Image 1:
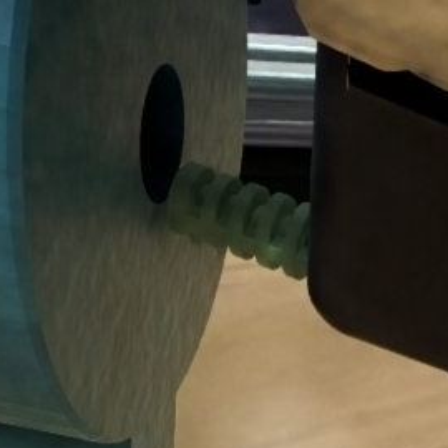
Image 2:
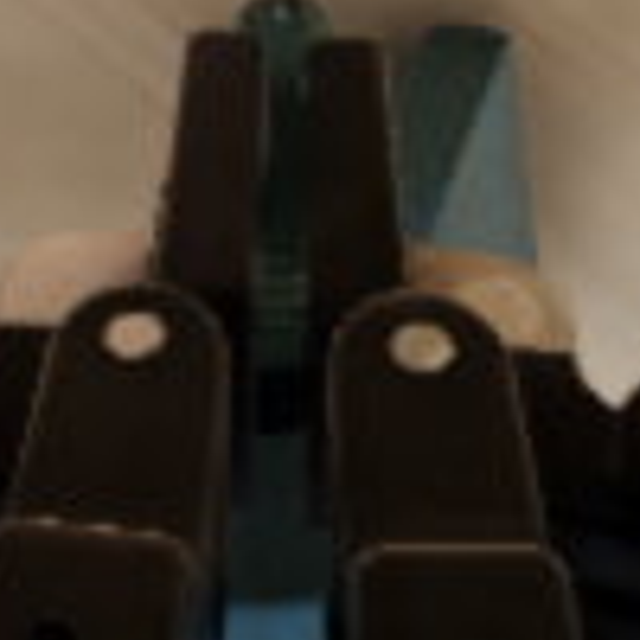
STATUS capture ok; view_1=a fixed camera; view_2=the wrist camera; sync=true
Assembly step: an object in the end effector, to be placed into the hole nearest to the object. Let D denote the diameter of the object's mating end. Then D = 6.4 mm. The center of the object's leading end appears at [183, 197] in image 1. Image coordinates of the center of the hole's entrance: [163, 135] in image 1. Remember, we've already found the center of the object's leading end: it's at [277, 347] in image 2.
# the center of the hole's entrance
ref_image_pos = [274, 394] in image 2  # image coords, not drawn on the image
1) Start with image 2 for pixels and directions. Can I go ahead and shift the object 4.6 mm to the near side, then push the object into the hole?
No. Tilt the object's rear end 9° left, pivoting on its leading end. Then make that move, and guide it straight in.
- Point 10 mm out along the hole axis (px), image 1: [298, 169]
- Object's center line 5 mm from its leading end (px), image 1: [245, 220]
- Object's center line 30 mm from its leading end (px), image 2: [282, 70]
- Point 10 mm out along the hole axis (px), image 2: [258, 307]
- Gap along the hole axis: 1.2 mm
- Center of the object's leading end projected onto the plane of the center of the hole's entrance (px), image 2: [279, 357]
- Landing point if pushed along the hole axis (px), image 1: [168, 193]
